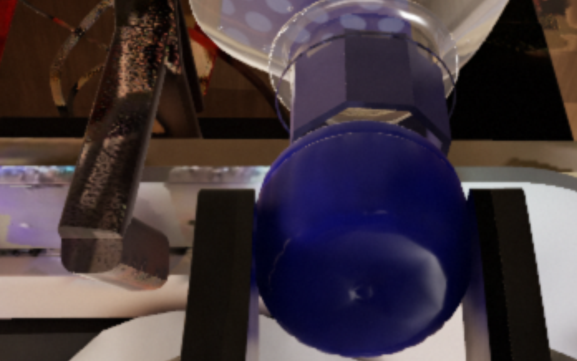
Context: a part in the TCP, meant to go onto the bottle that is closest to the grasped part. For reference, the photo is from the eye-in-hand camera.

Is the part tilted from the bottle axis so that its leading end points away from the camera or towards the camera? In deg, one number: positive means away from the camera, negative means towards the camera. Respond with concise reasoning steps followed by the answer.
Leading end at (360, 201)
20 mm back along its center line: (366, 290)
If it were straight, that would be at (365, 313)
The difference has a component of 19.9 px towards the camera
At about 4.02 px/mm, that's 19.9 / 4.02 = 5.0 mm
Its tail end leans asin(5.0 / 20) = 14° that way, so its leading end points away from the camera
So: 14
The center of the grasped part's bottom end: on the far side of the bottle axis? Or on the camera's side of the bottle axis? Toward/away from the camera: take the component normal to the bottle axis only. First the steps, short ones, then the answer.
Leading end at (360, 201), bottle at (369, 158)
Gap along the axis ≈ 7.0 mm
Pushed straight on, it lands at (359, 167)
Its miss has a component of 8.5 px away from the camera
Scale that way ≈ 4.15 px/mm
Offset = 8.5 / 4.15 = 2.0 mm
So: Far side
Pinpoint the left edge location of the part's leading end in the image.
(259, 207)
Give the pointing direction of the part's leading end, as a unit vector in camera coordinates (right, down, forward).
[-0.09, -0.51, 0.86]
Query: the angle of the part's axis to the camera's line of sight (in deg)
37°
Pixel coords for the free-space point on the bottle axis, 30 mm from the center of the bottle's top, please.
(377, 324)
